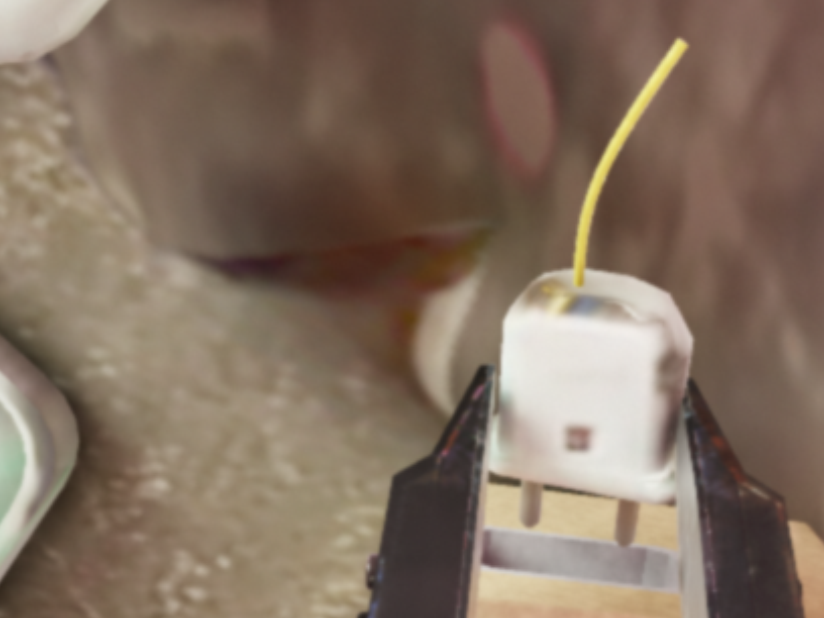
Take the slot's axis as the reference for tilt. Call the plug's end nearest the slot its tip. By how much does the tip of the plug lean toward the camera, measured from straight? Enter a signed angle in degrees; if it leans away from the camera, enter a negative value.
-24°

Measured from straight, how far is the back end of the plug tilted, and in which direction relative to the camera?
24°, toward the camera

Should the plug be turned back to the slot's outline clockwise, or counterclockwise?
counterclockwise

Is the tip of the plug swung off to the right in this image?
Yes.

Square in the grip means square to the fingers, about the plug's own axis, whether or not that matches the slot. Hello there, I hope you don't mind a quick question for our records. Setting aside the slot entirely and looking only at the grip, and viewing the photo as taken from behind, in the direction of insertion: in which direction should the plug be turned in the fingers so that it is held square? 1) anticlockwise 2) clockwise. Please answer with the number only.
1

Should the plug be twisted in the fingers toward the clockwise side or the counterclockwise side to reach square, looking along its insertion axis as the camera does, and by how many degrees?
the counterclockwise side, 11 degrees
